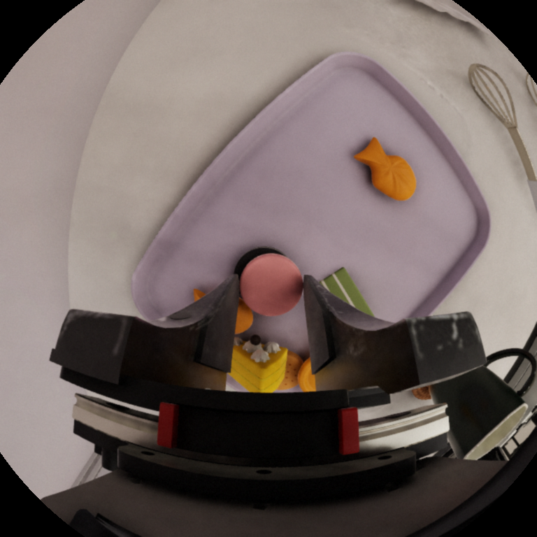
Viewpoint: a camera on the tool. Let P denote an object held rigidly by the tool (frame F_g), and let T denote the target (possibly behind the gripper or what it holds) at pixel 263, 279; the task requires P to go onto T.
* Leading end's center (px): (271, 283)
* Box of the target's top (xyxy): [233, 248, 294, 307]
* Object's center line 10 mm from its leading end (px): (271, 286)
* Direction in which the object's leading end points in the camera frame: [0.03, -0.20, 0.98]
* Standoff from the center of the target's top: 5 mm
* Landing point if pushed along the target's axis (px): (271, 280)
